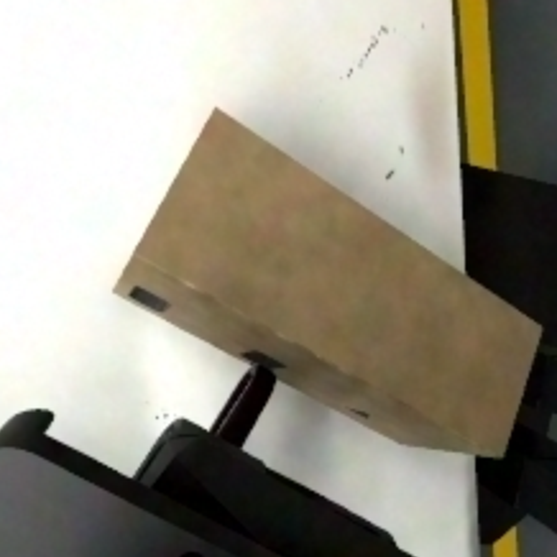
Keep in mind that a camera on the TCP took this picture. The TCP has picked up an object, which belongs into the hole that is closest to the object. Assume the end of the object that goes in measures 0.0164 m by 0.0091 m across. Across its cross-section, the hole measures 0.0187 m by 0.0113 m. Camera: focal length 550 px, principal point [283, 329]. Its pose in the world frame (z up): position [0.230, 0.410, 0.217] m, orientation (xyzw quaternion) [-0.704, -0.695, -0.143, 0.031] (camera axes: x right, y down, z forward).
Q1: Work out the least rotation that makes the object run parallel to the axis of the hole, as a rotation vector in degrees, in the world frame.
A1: [-5, -7, 4]

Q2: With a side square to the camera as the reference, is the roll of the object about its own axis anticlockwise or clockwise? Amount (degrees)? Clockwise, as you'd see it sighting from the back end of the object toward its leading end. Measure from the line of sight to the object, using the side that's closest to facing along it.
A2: 16° clockwise

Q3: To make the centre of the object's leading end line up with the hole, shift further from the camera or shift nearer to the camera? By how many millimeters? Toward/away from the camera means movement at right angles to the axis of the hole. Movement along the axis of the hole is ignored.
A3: Hard to tell from this view: probably between 4.0 mm nearer and 13.0 mm further. A closer look or another angle would help.

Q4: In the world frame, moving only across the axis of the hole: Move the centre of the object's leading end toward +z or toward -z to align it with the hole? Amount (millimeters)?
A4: Can't tell exactly from this view: probably between 6.0 mm -z and 5.0 mm +z. A closer look or another angle would help.

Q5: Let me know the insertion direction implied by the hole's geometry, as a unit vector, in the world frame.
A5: [-0.82, 0.48, -0.30]

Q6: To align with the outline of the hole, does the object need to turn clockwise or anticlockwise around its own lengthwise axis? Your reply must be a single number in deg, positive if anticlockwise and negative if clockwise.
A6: -1

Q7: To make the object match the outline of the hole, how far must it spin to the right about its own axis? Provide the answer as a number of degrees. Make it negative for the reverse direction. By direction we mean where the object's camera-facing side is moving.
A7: 1

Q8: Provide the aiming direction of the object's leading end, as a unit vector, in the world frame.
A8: [-0.82, 0.55, -0.16]

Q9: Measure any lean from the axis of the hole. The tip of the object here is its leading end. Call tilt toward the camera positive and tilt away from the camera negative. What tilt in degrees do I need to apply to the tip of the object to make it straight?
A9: -7°

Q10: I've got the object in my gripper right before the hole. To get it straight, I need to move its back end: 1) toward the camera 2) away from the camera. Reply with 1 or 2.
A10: 1

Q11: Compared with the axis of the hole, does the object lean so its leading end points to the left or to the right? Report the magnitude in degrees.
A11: 6° right

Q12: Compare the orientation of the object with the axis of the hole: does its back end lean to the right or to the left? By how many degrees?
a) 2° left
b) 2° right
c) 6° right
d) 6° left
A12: d
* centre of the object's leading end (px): [266, 367]
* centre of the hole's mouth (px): [262, 360]
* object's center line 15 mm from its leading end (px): [243, 407]
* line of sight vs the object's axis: 85°
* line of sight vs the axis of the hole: 78°
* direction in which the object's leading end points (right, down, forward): [0.50, -0.85, 0.16]
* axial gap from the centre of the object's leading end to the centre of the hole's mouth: 1.9 mm
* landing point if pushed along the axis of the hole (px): [269, 362]
